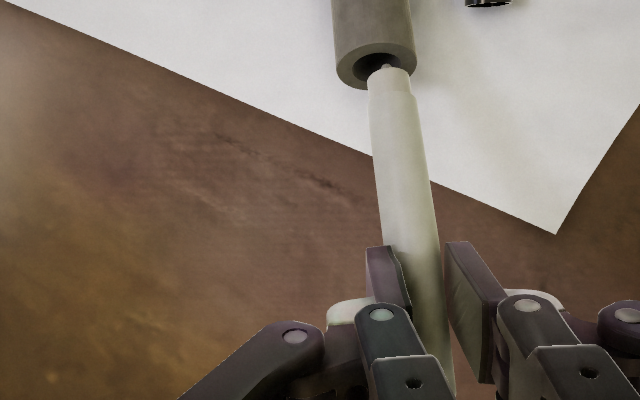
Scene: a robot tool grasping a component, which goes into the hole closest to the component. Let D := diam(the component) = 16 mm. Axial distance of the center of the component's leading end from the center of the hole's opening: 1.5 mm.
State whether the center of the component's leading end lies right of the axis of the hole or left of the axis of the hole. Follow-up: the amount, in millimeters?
Right, 3.1 mm
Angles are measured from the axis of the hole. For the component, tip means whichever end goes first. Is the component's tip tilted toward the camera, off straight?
No.
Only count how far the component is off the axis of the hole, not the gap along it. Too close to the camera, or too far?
Too close.
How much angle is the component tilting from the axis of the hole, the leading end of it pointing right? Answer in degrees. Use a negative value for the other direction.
-0.7
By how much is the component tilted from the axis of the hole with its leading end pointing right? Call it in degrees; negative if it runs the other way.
-0.7
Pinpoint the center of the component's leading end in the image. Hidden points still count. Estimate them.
[386, 64]
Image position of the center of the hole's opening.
[376, 68]
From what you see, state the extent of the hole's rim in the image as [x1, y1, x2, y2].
[351, 52, 401, 82]
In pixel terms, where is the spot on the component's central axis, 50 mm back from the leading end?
[404, 201]
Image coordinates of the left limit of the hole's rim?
[352, 71]
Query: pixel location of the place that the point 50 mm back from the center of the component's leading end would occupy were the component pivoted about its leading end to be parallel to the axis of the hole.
[402, 204]
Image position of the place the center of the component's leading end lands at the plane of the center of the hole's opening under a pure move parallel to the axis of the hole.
[385, 61]
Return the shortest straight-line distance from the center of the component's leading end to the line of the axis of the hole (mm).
4.5 mm
